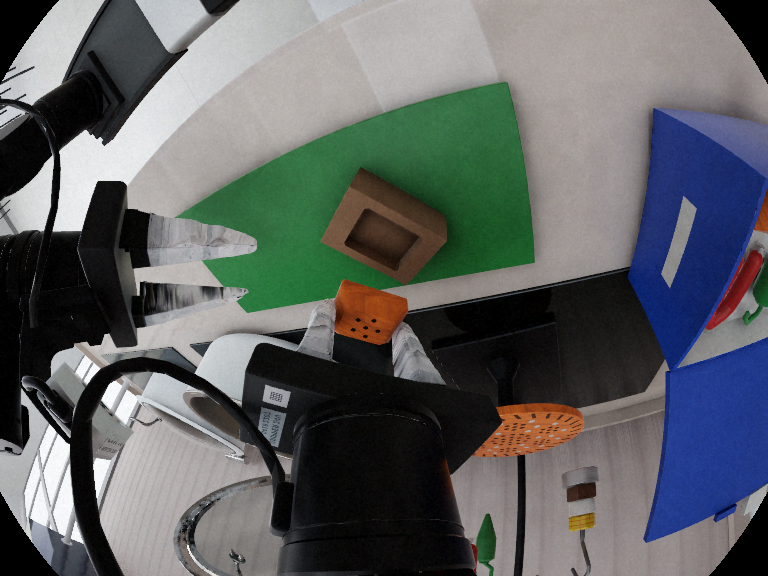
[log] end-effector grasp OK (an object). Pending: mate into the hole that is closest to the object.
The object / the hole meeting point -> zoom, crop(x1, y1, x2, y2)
crop(250, 190, 470, 410)
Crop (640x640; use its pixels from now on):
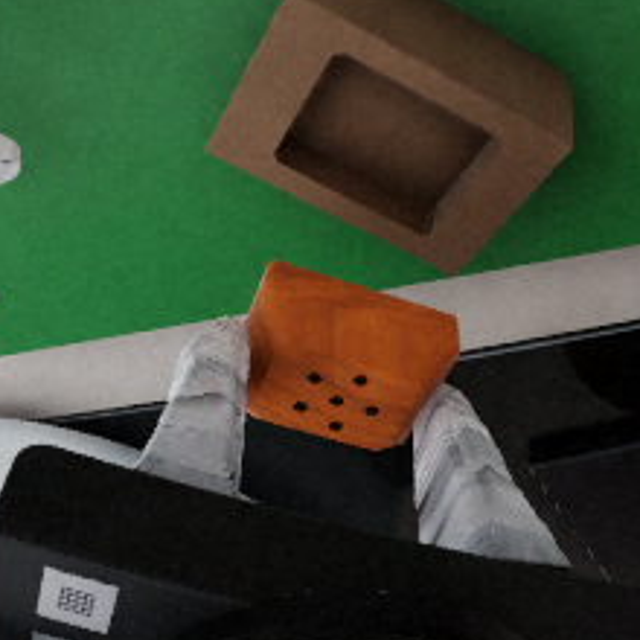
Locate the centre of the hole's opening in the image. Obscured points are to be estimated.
(385, 150)
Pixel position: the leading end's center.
(340, 339)
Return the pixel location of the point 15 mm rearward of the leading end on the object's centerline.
(337, 387)
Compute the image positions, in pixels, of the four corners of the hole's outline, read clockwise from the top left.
(336, 48), (507, 143), (427, 239), (270, 158)
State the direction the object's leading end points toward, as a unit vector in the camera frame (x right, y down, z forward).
[0.00, -0.63, 0.78]
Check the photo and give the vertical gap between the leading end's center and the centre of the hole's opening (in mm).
37.5 mm
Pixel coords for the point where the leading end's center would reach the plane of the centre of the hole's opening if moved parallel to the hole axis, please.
(367, 230)
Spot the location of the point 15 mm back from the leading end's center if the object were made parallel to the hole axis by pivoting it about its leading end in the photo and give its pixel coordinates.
(327, 391)
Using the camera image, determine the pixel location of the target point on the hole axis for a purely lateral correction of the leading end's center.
(357, 258)
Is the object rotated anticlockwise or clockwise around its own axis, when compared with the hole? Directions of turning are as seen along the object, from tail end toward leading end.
anticlockwise
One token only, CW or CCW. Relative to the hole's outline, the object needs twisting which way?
CW
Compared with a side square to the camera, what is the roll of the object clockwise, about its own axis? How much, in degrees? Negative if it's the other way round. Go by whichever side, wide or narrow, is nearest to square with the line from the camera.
17
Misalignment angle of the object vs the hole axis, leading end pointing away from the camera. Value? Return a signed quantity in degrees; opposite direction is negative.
8
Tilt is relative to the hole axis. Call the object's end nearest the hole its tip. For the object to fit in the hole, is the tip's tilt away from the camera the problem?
Yes
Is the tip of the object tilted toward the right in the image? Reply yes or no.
no
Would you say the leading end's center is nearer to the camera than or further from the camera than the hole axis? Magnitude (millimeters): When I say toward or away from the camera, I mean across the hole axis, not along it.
further, 26.4 mm
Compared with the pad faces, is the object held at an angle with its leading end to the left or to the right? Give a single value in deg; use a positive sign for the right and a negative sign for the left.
0
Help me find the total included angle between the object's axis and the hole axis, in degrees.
10°
